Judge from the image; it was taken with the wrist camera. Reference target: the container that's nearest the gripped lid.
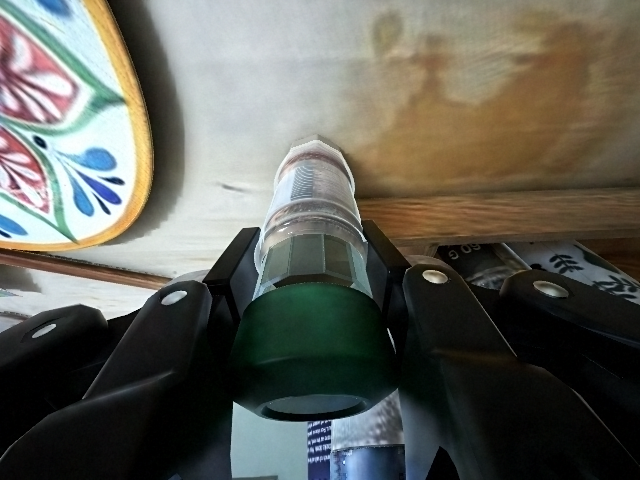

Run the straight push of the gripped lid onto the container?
Not yet. Shift the gripped lid 3.7 mm closer to the camera. Then guide it straight on.
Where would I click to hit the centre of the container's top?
(313, 309)
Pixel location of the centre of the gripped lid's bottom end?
(312, 324)
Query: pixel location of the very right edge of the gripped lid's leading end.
(379, 322)
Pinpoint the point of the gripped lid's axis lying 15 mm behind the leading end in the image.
(313, 385)
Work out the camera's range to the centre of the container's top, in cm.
6.3 cm
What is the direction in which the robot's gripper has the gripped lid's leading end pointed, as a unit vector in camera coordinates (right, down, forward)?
[-0.05, -0.64, 0.76]
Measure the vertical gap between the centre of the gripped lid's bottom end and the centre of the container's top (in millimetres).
2.7 mm
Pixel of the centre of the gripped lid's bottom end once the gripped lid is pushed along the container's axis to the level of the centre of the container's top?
(312, 315)
